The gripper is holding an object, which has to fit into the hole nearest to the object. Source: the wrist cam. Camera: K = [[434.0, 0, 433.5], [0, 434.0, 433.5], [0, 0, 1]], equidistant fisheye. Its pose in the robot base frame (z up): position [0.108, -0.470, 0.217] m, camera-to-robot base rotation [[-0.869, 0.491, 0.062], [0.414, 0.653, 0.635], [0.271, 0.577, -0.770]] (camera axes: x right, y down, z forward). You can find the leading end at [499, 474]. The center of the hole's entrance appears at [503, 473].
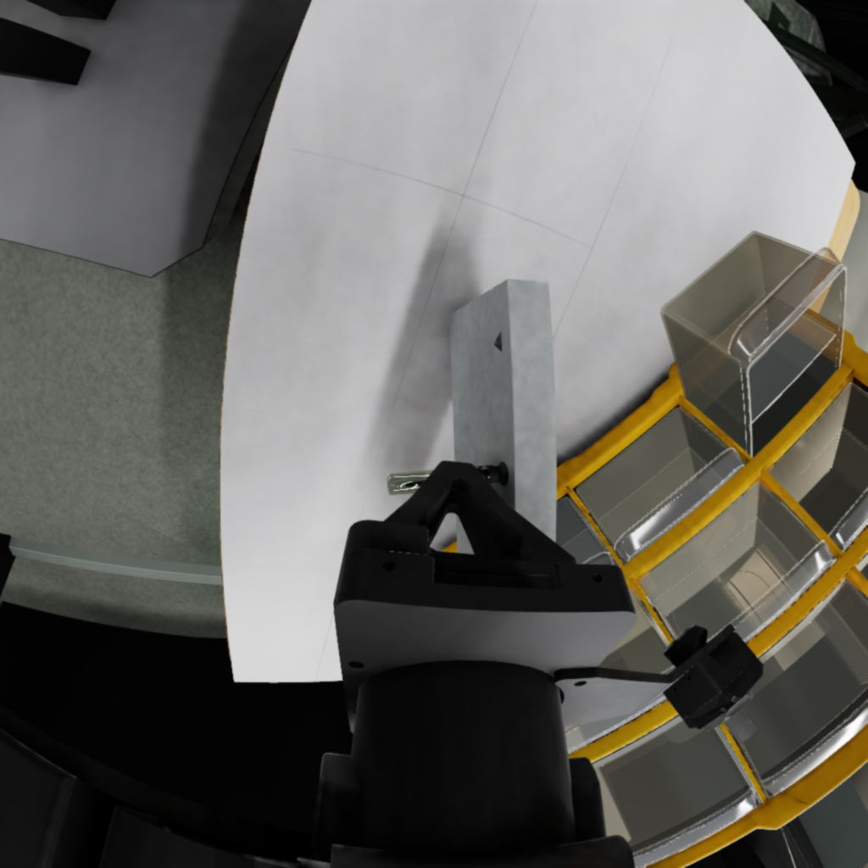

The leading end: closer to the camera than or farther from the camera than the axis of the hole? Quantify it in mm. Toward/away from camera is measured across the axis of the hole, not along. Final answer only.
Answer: Farther, 2 mm
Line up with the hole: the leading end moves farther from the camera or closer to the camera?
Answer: Closer
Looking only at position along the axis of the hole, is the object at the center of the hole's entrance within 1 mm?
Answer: Yes
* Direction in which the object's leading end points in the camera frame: [0.96, -0.06, 0.27]
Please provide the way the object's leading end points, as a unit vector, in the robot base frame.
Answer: [-0.84, 0.53, 0.02]
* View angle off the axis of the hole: 64°
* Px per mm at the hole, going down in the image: 2.2
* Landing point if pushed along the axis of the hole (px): [500, 474]
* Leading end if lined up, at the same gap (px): [501, 473]
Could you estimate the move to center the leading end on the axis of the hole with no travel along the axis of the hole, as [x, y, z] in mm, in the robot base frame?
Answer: [-0.9, -1.4, 1.7]
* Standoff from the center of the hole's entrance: 1 mm
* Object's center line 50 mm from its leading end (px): [389, 484]
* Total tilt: 1°
